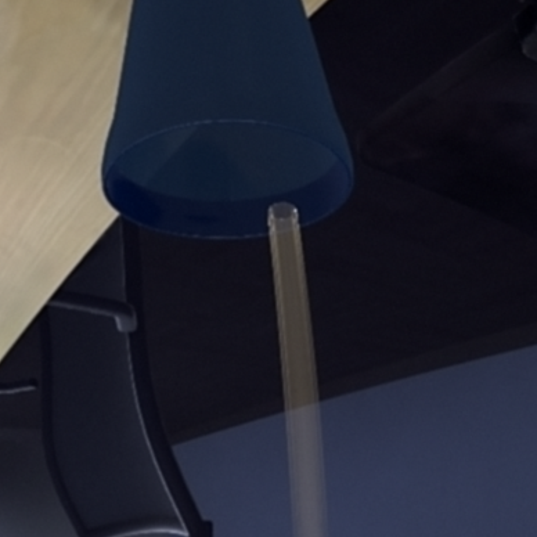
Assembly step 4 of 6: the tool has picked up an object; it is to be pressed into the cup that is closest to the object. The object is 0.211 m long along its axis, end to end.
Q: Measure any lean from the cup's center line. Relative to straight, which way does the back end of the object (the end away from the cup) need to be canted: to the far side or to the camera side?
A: Far side
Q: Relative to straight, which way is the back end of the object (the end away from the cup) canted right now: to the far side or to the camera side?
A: Camera side
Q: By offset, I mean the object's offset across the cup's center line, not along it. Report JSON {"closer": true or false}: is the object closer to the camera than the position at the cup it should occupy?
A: {"closer": true}
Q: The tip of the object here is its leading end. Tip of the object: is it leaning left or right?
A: Left.
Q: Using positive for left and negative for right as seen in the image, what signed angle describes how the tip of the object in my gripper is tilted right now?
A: 2°
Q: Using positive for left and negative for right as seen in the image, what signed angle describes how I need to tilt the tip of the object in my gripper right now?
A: -2°
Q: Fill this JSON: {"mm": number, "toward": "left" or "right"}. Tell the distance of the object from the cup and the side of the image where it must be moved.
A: {"mm": 17.7, "toward": "left"}
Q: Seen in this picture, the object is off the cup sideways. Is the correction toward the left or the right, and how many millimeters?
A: Toward the left, 17.7 mm
